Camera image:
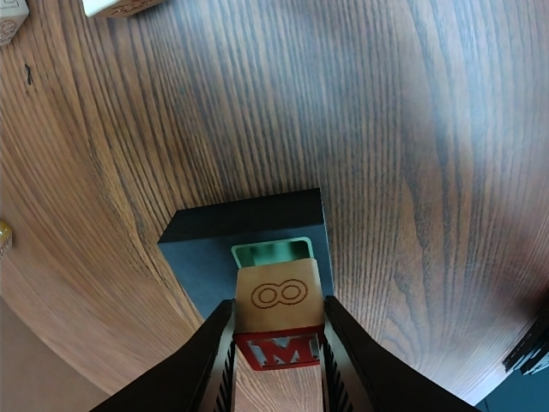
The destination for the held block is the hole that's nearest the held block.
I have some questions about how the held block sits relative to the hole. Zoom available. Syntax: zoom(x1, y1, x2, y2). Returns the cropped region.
zoom(180, 180, 390, 390)
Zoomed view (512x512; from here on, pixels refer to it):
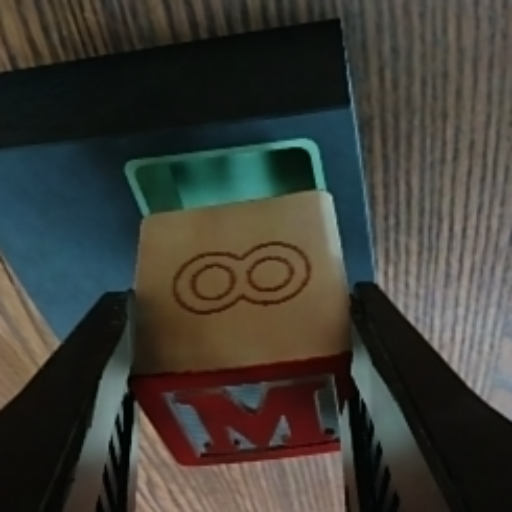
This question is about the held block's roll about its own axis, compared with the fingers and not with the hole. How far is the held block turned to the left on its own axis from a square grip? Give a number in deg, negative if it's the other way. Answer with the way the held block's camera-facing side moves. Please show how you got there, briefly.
Across its leading end, its midline runs from [162, 272] to [338, 248]
Square in the fingers, that would run from [159, 262] to [338, 258]
So it's rolled about 11° to the left
Final answer: +11
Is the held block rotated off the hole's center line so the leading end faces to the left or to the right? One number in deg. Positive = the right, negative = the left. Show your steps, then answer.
Leading end at [249, 261]
30 mm back along its center line: [256, 421]
If it were straight, that would be at [237, 420]
The difference has a component of 19.4 px to the right
At about 7.18 px/mm, that's 19.4 / 7.18 = 2.7 mm
Its back end leans asin(2.7 / 30) = 5° that way, so its leading end points to the left
Final answer: -5
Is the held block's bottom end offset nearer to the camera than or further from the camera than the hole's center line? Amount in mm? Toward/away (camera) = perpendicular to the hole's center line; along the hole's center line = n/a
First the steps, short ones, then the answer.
Leading end at [249, 261], hole at [236, 219]
Gap along the axis ≈ 15.1 mm
Pushed straight in, it lands at [253, 199]
Its miss has a component of 21.7 px nearer to the camera
Scale that way ≈ 3.75 px/mm
Offset = 21.7 / 3.75 = 5.8 mm
Final answer: Nearer, 5.8 mm
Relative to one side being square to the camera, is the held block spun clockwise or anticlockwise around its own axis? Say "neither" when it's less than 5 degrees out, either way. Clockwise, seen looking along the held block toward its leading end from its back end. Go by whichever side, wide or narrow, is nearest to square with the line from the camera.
Anticlockwise
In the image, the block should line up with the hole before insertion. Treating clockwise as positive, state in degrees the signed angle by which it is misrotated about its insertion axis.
+2°
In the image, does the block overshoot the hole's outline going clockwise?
Yes.
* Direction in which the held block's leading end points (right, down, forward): [-0.02, -0.55, 0.84]
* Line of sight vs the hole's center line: 46 degrees
